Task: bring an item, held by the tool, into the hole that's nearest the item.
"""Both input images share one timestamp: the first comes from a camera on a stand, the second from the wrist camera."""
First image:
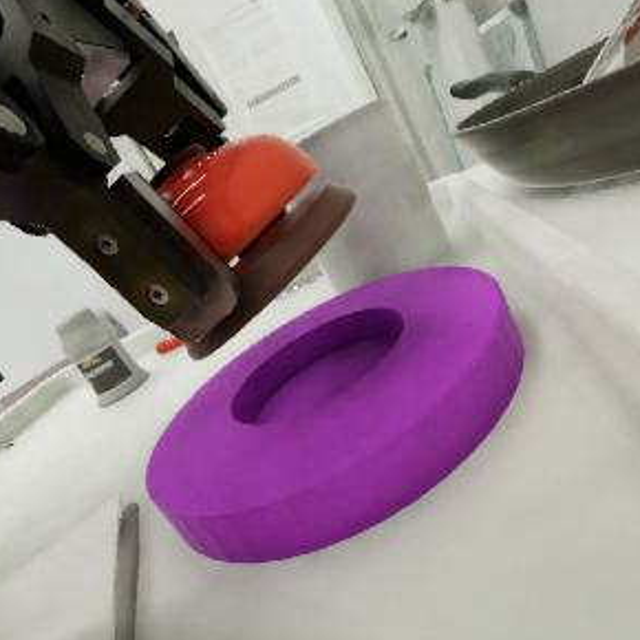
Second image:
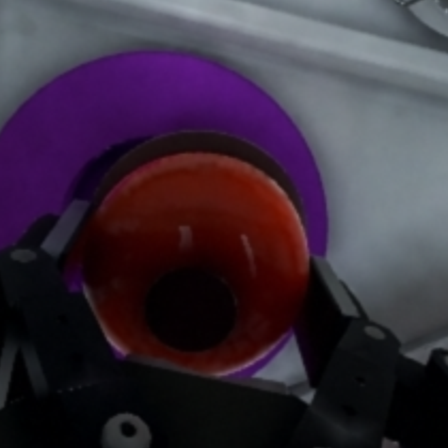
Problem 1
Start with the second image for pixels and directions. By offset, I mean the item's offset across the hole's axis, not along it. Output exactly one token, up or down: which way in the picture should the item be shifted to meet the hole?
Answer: down
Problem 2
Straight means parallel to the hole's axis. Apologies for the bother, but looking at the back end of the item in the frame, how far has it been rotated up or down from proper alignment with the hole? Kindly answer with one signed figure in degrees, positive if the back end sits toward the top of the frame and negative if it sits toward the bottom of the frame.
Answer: -16°
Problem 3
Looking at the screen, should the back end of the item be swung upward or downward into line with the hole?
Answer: upward
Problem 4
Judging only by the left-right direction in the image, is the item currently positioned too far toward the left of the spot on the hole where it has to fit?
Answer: No
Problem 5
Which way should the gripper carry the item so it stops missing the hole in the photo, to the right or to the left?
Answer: It should carry it to the left.
